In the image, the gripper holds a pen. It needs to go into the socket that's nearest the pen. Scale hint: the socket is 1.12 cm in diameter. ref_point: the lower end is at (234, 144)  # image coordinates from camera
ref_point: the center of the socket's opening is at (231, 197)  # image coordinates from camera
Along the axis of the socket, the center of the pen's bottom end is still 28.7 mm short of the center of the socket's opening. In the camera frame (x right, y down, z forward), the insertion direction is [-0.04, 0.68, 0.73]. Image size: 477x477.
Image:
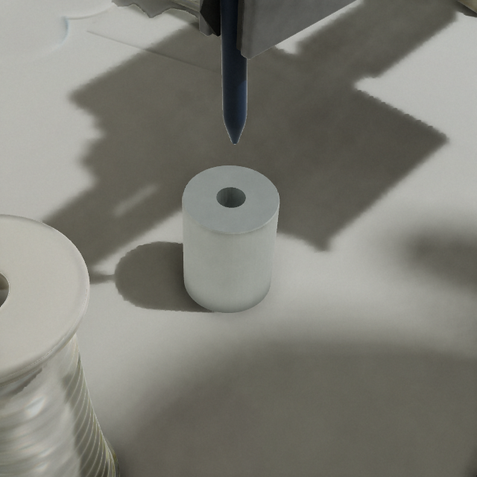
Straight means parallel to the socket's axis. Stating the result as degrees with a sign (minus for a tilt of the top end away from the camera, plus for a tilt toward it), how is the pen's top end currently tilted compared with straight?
+4°

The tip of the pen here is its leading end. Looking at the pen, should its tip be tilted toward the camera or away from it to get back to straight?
toward

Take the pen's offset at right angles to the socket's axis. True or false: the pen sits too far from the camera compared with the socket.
False

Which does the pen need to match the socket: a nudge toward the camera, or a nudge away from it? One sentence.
It needs a nudge away from the camera.

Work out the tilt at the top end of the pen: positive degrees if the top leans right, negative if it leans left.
-2°

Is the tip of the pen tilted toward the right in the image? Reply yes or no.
yes

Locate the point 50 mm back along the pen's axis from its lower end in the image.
(234, 22)

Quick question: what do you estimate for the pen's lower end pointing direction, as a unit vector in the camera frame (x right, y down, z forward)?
[0.00, 0.64, 0.77]

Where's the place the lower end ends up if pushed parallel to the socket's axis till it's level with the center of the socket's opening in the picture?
(232, 203)

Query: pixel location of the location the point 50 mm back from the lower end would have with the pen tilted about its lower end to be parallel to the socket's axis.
(240, 17)

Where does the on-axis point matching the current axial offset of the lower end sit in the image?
(233, 138)

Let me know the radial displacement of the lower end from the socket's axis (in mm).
3.1 mm

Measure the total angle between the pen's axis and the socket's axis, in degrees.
4 deg
